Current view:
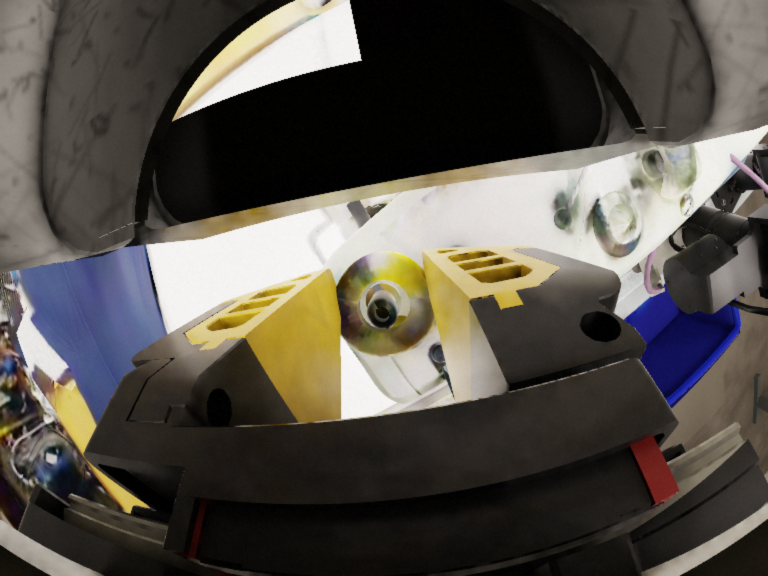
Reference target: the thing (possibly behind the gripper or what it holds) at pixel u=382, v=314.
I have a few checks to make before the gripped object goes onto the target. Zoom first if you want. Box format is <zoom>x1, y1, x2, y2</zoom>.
<zoom>300, 230, 480, 410</zoom>
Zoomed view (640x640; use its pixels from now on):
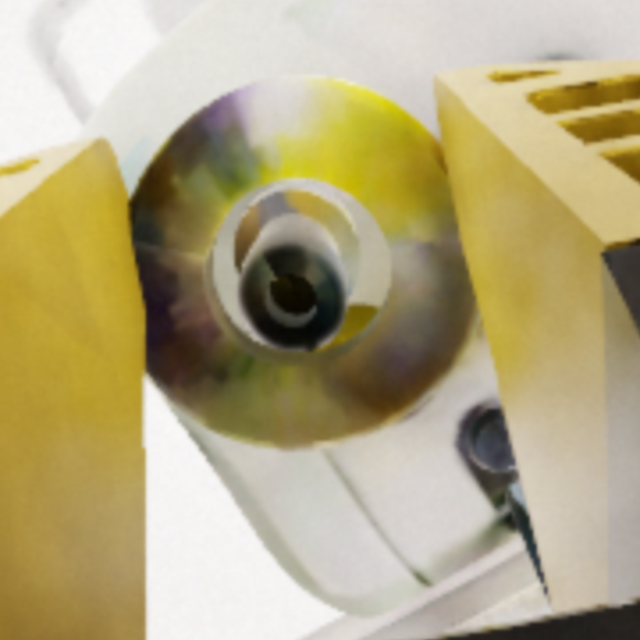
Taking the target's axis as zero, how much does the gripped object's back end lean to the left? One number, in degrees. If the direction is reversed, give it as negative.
+1
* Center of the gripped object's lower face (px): (297, 262)
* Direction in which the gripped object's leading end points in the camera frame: [0.05, -0.16, 0.99]
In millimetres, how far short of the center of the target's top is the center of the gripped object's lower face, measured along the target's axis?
Can't tell exactly when looking along the axis: roughly 0 to 12 mm. A look from the side would help.
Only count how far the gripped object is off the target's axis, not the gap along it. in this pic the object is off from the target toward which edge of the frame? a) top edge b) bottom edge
a
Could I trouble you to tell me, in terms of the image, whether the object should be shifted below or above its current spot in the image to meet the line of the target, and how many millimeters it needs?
Below, 4 mm
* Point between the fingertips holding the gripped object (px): (281, 163)
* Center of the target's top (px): (292, 300)
